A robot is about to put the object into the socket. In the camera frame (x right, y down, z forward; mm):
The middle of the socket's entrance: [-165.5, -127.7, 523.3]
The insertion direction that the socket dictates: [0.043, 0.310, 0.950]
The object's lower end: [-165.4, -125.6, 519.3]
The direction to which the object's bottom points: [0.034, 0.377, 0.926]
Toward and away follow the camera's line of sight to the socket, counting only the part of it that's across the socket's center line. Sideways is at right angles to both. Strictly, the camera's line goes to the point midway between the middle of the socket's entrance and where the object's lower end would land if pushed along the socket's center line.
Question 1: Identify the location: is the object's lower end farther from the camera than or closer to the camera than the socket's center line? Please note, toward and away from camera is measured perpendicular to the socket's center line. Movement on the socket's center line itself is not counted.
Closer
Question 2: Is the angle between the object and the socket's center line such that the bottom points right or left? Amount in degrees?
Left, 2.7°
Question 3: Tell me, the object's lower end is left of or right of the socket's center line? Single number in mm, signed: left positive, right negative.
1.5
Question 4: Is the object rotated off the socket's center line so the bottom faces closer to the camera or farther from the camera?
Closer
